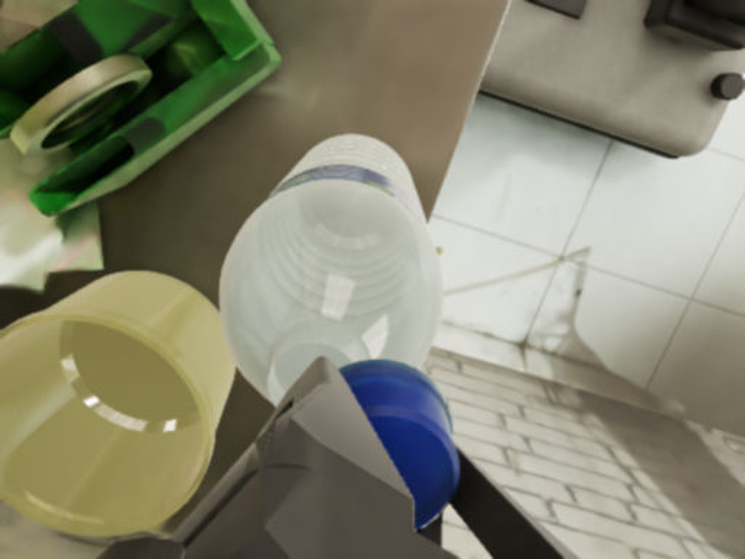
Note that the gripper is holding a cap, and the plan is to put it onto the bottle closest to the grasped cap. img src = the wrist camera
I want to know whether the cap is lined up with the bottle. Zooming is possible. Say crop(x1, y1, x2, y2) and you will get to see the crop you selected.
crop(230, 209, 580, 559)
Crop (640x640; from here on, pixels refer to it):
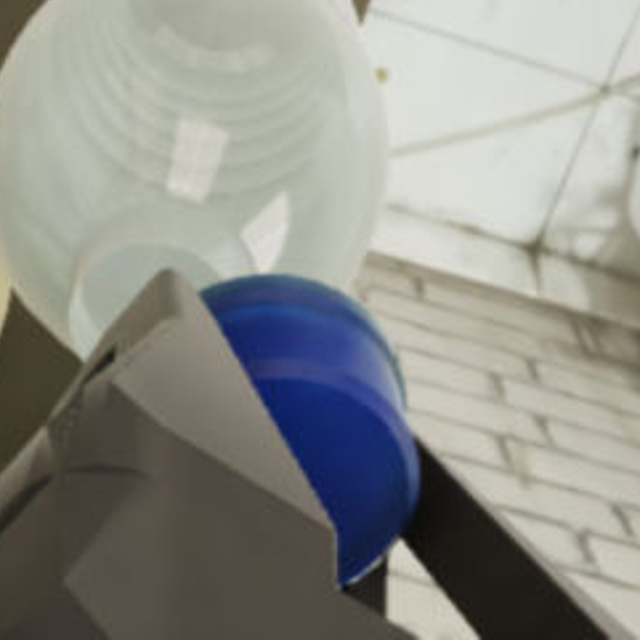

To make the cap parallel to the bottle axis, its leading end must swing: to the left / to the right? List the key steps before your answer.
Leading end at (266, 397)
10 mm back along its center line: (270, 442)
If it were straight, that would be at (266, 440)
The difference has a component of 4.8 px to the right
At about 8.21 px/mm, that's 4.8 / 8.21 = 0.6 mm
Its back end leans asin(0.6 / 10) = 3° that way, so its leading end points to the left
Answer: right

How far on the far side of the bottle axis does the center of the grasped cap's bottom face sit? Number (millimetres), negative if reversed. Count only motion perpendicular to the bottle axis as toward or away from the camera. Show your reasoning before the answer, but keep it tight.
Leading end at (266, 397), bottle at (153, 323)
Gap along the axis ≈ 26.4 mm
Pushed straight on, it lands at (266, 305)
Its miss has a component of 29.7 px nearer to the camera
Scale that way ≈ 5.96 px/mm
Offset = 29.7 / 5.96 = 5.0 mm
Answer: -5.0

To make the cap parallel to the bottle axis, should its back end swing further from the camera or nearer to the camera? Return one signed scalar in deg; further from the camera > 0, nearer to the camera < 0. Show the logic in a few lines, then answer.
If it were straight, the cap would be seen about 31° from end-on
It's seen about 33° from end-on
Its back end leans 33 - 31 = 2° further from the camera, so its leading end points nearer to the camera
Answer: -2
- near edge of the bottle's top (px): (160, 244)
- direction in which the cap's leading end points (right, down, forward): [-0.05, -0.33, 0.94]
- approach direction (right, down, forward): [0.01, -0.31, 0.95]
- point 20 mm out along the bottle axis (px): (139, 392)
